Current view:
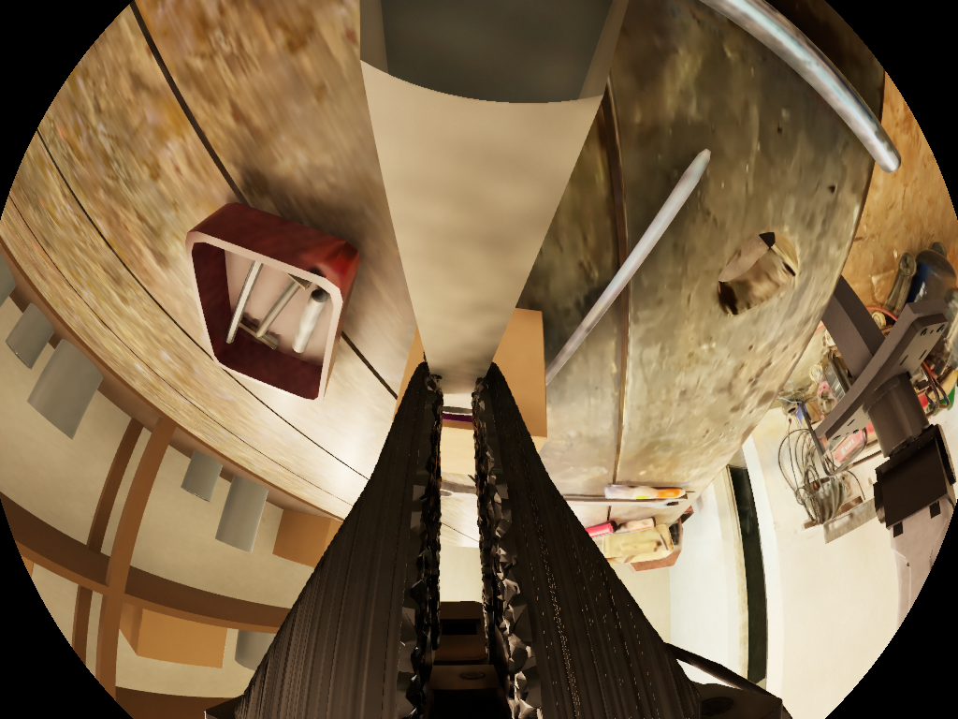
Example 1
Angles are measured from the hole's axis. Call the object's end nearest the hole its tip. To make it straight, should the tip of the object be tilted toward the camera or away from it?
The tip should be tilted 21.9° toward the camera.

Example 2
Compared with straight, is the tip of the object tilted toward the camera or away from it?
The tip is tilted 21.9° away from the camera.

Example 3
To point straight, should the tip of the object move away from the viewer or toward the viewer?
toward

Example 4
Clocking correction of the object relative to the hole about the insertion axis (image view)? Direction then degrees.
CW 2.1 deg

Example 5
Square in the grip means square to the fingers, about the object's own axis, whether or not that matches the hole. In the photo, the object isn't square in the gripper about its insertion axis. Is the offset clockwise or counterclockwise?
Clockwise

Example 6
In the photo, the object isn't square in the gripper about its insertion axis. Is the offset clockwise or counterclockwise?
Clockwise

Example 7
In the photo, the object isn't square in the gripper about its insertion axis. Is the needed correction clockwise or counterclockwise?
Counterclockwise

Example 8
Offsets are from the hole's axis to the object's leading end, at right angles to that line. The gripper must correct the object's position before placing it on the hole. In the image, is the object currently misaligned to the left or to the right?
To the left

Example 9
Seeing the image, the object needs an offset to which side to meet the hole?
The right

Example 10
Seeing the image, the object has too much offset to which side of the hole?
The left
